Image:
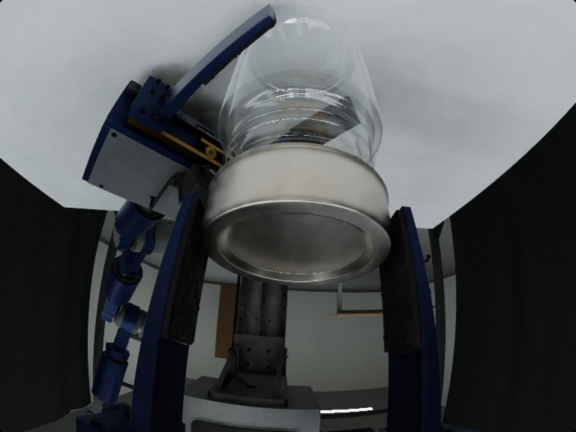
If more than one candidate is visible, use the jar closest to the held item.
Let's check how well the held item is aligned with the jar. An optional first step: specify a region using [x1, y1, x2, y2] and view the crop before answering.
[130, 80, 450, 400]
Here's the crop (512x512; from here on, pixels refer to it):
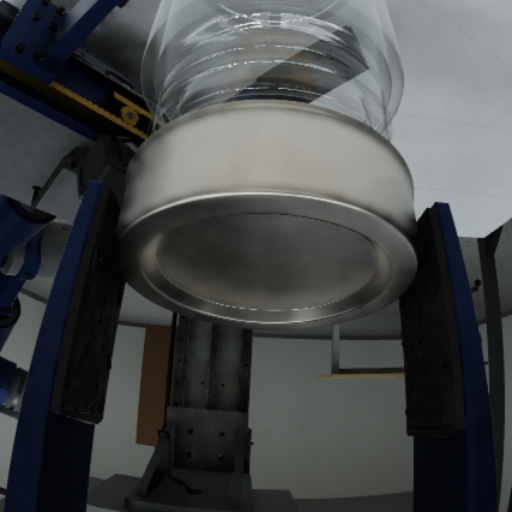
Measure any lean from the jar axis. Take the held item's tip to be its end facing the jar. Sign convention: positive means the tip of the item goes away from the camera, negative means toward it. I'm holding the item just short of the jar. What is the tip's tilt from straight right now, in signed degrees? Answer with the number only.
10
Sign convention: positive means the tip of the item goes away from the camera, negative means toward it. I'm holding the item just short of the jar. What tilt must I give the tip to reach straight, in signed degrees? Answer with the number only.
-10
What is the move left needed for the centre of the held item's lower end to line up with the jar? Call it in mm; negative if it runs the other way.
0.3
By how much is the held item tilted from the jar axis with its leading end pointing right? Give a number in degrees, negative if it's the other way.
0
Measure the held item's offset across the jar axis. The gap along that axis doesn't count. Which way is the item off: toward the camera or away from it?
Away from the camera, 6.1 mm.
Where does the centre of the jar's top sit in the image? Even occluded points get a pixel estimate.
(269, 167)
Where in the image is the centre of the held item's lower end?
(268, 210)
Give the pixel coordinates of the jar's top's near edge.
(272, 85)
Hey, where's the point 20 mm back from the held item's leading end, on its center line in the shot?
(265, 282)
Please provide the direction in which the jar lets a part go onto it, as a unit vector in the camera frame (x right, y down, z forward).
[0.05, -0.92, 0.39]
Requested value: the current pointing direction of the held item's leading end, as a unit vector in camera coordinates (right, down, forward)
[0.05, -0.83, 0.55]
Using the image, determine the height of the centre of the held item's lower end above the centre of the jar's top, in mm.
9.1 mm
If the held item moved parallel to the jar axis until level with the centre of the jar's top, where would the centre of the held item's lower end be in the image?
(269, 179)
